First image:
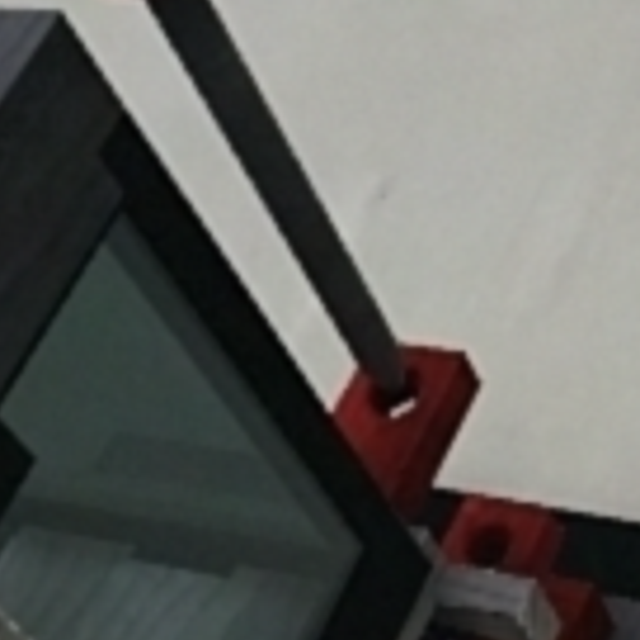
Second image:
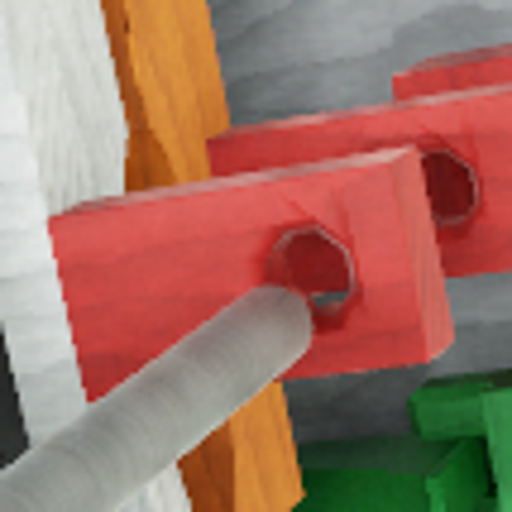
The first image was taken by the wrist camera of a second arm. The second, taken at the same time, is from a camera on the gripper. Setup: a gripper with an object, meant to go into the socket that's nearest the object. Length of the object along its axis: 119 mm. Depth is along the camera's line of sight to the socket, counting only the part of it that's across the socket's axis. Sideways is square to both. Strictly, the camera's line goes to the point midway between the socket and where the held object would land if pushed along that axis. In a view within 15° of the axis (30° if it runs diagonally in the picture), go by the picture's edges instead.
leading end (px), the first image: (395, 385)
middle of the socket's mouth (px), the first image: (392, 392)
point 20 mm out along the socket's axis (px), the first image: (343, 311)
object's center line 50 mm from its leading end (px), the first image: (265, 155)
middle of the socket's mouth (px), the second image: (302, 278)
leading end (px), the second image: (292, 309)
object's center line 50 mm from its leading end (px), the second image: (95, 463)
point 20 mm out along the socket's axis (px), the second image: (230, 327)
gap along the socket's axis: 2.9 mm
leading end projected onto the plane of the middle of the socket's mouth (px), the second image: (302, 302)
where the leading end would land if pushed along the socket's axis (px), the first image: (402, 396)

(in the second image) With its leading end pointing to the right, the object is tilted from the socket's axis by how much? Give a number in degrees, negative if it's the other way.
-1

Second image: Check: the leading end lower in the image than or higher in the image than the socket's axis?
lower

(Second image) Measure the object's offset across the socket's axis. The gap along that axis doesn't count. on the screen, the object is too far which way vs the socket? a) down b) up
a
